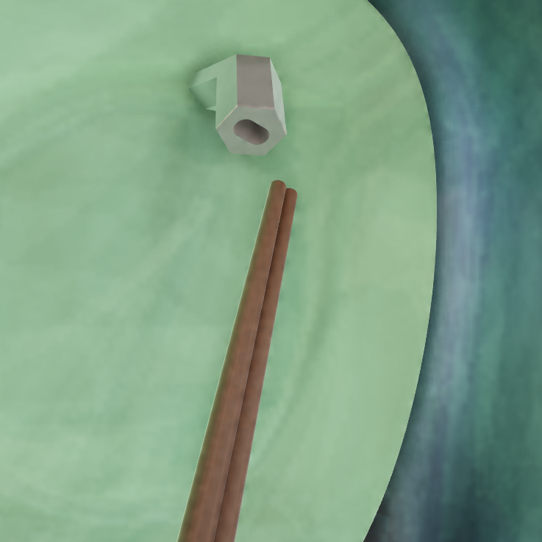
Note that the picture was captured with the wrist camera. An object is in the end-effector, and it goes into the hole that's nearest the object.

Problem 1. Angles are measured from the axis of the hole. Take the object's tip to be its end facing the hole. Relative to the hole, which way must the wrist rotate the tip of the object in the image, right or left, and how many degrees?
Left, 14 degrees
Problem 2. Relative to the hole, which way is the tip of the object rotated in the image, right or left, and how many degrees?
Right, 14 degrees
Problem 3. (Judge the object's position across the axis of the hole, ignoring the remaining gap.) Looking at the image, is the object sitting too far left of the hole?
No
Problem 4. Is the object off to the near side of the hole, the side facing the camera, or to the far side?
far
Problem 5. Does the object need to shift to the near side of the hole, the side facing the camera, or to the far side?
near
